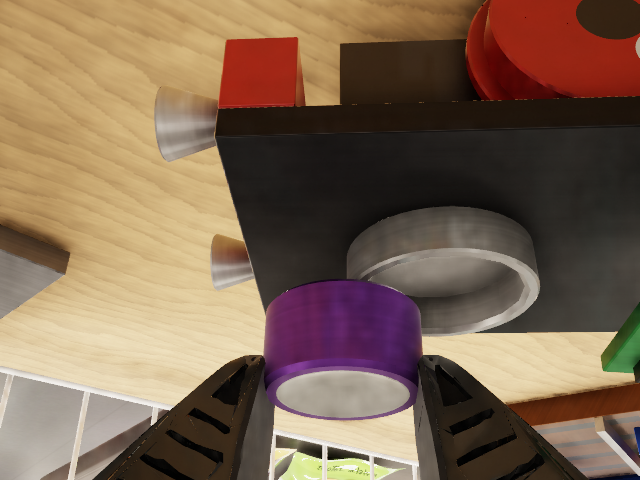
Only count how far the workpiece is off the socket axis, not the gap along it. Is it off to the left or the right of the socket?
left
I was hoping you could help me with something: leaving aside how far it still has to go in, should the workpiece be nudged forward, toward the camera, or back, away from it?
back
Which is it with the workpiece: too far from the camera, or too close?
Too close to the camera, 2.6 mm.
